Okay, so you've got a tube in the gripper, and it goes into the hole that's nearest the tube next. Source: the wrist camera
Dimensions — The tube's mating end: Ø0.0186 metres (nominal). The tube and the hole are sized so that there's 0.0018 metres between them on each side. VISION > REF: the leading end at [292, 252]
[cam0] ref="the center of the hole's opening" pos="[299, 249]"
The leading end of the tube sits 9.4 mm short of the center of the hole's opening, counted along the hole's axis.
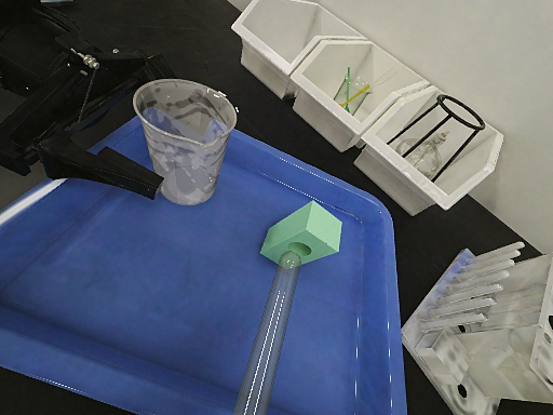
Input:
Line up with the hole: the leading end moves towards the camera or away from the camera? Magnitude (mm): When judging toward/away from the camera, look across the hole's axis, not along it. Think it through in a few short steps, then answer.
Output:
Leading end at [292, 252], hole at [299, 249]
Gap along the axis ≈ 9.4 mm
Pushed straight in, it lands at [294, 243]
Its miss has a component of 3.9 px towards the camera
Scale that way ≈ 0.58 px/mm
Offset = 3.9 / 0.58 = 6.7 mm
So: away, 6.7 mm
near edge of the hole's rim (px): [301, 242]
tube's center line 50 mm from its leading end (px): [276, 311]
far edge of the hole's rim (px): [297, 254]
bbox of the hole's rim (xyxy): [287, 242, 311, 255]
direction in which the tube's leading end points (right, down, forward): [0.27, -0.73, 0.63]
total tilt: 0 degrees
